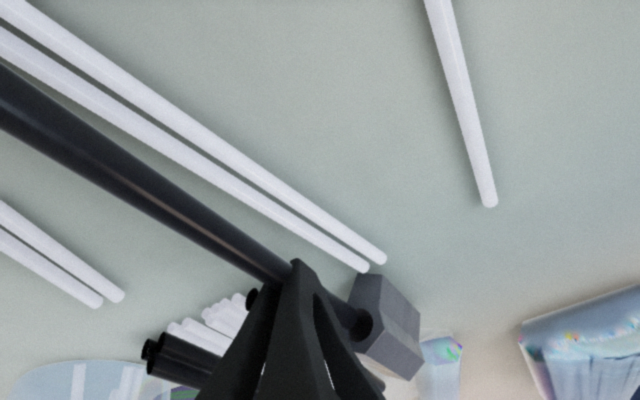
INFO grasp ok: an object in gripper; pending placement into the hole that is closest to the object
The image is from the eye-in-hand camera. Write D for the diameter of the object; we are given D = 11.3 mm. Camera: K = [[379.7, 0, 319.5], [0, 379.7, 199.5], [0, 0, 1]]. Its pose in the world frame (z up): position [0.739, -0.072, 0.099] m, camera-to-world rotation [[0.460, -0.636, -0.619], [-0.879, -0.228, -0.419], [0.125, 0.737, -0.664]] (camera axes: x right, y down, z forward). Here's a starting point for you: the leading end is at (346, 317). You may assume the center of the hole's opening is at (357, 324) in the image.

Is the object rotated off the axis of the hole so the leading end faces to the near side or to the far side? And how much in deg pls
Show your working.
Leading end at (346, 317)
50 mm back along its center line: (286, 279)
If it were straight, that would be at (288, 276)
The difference has a component of 0.0 px to the near side
At about 1.91 px/mm, that's 0.0 / 1.91 = 0.0 mm
Its rear end leans asin(0.0 / 50) = 0° that way
Final answer: 0°
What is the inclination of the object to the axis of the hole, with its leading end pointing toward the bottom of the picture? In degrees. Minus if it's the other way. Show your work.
Leading end at (346, 317)
50 mm back along its center line: (286, 279)
If it were straight, that would be at (288, 276)
The difference has a component of 3.9 px toward the bottom of the picture
At about 2.66 px/mm, that's 3.9 / 2.66 = 1.5 mm
Its rear end leans asin(1.5 / 50) = 2° that way, so its leading end points toward the top of the picture
Final answer: -2
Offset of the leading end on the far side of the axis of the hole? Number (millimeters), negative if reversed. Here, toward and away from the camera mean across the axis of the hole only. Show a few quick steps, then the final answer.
Leading end at (346, 317), hole at (357, 324)
Gap along the axis ≈ 1.2 mm
Pushed straight in, it lands at (348, 318)
Its miss has a component of 11.4 px to the far side
Scale that way ≈ 1.86 px/mm
Offset = 11.4 / 1.86 = 6.1 mm
Final answer: 6.1
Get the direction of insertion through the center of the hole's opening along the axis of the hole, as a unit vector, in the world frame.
[-0.53, -0.85, 0.00]
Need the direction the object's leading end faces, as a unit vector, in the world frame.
[-0.52, -0.86, -0.02]
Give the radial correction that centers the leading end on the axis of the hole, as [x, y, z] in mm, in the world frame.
[3.5, -2.2, 4.6]
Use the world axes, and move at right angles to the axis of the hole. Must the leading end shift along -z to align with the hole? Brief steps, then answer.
Move toward the bottom of the picture ≈ -0.2 mm, along [-0.64, 0.41, 0.65]
Move to the far side ≈ -6.1 mm, along [-0.55, 0.35, -0.76]
z: -0.2 × 0.65 + -6.1 × -0.76 = 4.5 mm
Final answer: no
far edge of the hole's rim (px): (345, 316)
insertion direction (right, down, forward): [0.50, 0.53, 0.68]
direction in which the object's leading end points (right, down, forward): [0.51, 0.51, 0.69]
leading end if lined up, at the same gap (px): (356, 324)
